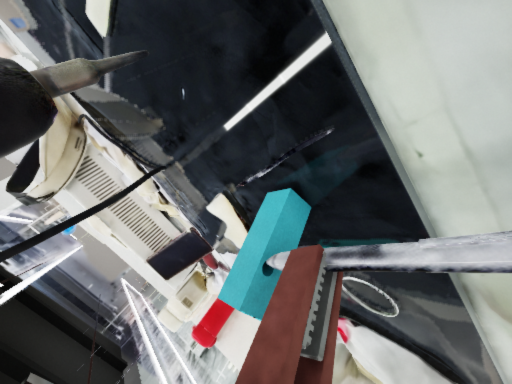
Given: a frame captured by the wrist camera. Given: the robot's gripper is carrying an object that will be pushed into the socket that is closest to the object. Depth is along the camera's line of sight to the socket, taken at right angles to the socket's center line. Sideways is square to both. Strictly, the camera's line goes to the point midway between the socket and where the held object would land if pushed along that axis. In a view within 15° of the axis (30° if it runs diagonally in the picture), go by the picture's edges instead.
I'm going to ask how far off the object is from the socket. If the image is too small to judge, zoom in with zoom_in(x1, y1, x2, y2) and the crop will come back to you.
zoom_in(220, 200, 320, 300)
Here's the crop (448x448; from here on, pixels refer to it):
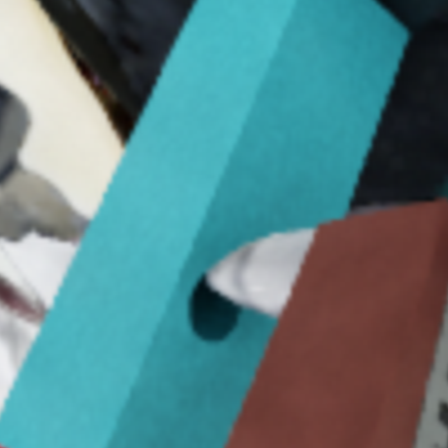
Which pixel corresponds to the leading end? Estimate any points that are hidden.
[210, 277]
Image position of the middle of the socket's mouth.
[216, 303]
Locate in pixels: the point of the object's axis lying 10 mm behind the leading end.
[254, 275]
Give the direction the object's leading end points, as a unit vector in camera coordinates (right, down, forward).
[-0.58, 0.28, 0.77]
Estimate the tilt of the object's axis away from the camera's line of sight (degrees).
38°
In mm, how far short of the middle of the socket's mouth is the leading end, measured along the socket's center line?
2.7 mm
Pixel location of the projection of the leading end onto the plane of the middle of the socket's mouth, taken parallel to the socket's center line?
[199, 275]
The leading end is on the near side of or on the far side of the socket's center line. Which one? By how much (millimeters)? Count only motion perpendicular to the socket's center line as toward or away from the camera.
Near side, 4.4 mm
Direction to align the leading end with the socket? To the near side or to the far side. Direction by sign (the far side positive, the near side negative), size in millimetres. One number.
4.4
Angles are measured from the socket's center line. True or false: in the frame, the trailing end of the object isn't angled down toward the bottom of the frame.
True
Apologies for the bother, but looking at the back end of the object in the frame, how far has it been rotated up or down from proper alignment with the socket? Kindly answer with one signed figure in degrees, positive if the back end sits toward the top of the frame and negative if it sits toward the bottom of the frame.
+9°
